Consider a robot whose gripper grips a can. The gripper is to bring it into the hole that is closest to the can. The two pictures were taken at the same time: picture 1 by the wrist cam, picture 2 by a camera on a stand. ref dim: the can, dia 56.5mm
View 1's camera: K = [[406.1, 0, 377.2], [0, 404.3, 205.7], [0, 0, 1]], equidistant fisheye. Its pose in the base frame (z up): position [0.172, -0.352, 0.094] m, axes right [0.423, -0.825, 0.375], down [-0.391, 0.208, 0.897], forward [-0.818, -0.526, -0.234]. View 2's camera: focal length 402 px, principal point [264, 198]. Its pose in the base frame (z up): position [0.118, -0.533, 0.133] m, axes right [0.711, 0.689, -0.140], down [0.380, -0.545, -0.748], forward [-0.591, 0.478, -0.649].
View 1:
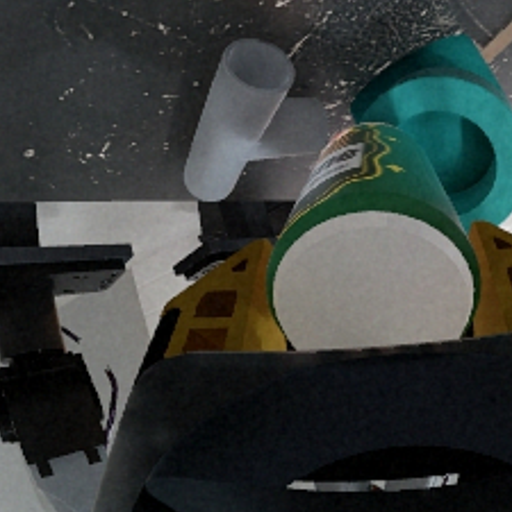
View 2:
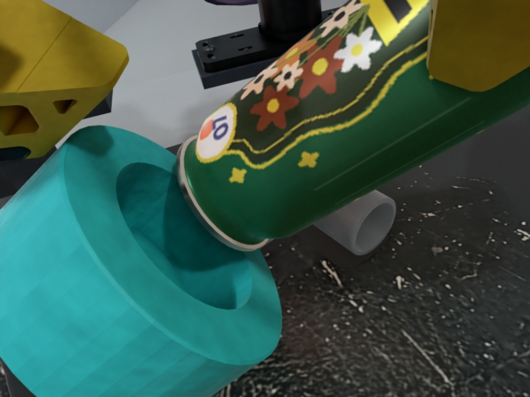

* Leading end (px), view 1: [373, 172]
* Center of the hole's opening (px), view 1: [438, 167]
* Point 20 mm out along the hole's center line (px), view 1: [435, 182]
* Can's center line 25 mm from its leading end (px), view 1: [373, 187]
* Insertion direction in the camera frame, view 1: [0.22, -0.45, 0.87]
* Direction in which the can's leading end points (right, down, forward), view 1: [-0.01, -0.36, 0.93]
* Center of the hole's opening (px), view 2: [191, 231]
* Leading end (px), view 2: [225, 193]
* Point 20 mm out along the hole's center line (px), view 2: [234, 194]
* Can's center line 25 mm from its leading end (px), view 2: [271, 161]
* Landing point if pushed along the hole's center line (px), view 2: [213, 203]
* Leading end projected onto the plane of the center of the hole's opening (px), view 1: [376, 167]
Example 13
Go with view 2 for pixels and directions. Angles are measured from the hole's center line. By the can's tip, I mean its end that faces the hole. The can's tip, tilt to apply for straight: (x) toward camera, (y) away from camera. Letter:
x
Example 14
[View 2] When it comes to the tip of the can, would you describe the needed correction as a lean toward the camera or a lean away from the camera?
Toward
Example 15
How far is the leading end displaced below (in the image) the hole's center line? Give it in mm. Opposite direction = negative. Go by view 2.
-2.4
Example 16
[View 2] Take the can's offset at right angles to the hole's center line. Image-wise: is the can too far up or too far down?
Too far up
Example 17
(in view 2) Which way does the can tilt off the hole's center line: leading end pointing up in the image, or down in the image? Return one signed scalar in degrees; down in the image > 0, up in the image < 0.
-6.0
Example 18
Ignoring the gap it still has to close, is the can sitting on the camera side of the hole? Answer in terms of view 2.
No
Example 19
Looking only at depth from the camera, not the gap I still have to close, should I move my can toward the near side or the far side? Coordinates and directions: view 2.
Toward the near side.
